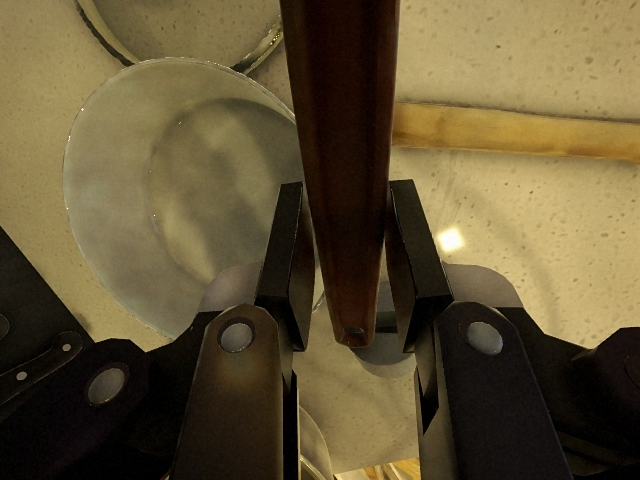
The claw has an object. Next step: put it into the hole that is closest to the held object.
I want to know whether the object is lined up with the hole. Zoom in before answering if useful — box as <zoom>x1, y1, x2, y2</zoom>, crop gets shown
<zoom>260, 240, 450, 430</zoom>
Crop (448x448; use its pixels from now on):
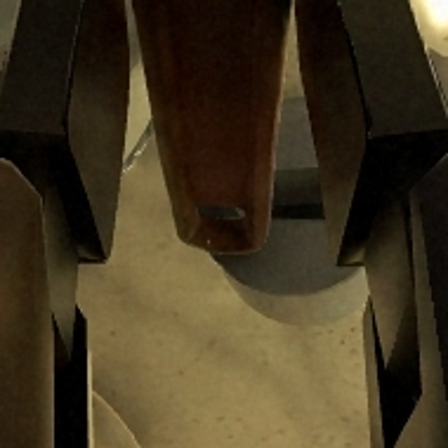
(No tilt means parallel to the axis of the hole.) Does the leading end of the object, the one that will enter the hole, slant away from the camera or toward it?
away
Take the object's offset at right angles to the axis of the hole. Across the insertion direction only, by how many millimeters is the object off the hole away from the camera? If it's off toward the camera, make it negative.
-5 mm
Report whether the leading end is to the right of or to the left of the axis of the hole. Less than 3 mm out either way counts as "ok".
left
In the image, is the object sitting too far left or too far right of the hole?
Left
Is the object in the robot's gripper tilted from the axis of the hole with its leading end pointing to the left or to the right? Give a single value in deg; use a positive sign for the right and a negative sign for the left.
-9.7
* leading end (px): (222, 240)
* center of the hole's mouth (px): (287, 195)
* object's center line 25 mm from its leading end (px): (221, 199)
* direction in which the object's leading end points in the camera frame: [0.10, 0.61, 0.79]
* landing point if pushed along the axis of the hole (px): (225, 244)
